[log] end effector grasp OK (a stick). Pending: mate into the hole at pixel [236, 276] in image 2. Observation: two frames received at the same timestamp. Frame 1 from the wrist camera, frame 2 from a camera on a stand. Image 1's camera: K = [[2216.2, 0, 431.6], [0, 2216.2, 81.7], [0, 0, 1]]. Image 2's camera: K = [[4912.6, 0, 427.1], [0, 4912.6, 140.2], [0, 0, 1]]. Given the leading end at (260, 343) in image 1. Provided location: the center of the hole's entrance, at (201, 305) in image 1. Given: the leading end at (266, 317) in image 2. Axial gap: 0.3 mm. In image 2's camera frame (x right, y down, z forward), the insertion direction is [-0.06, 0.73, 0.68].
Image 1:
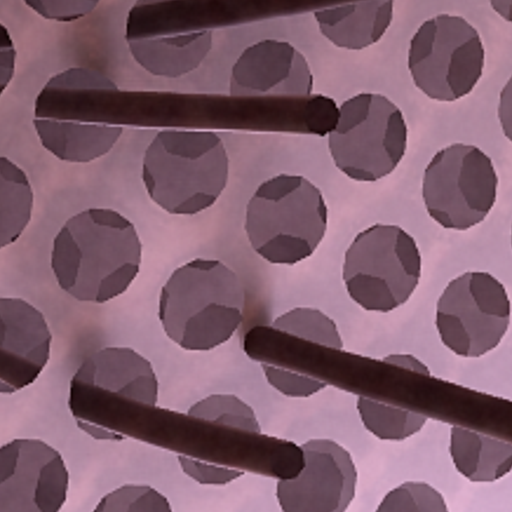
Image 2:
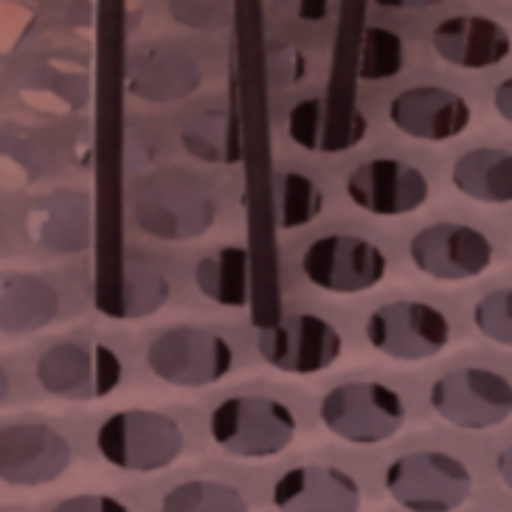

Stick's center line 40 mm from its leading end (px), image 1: (438, 397)
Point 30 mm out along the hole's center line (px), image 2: (247, 47)
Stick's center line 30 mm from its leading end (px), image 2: (252, 69)
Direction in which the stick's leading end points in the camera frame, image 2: [0.03, 0.79, 0.61]
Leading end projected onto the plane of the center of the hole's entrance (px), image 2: (266, 320)
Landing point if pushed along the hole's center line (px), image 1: (259, 343)

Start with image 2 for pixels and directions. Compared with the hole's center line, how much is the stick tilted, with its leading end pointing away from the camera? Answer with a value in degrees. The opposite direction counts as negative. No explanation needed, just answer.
-5.0

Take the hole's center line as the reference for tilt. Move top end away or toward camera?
toward

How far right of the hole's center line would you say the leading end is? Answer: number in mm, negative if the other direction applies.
3.2

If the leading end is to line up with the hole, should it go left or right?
Left

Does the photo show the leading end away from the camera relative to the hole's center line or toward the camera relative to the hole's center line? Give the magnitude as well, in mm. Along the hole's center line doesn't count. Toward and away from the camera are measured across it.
Toward, 5.8 mm

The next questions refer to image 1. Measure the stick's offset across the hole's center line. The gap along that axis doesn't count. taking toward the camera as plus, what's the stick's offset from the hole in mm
-6.4 mm

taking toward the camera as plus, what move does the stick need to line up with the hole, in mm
+6.4 mm

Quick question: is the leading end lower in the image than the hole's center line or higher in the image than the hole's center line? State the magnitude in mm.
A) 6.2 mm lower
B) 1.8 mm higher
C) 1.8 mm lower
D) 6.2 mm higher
C

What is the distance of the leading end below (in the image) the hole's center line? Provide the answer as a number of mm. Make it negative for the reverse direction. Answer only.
1.8
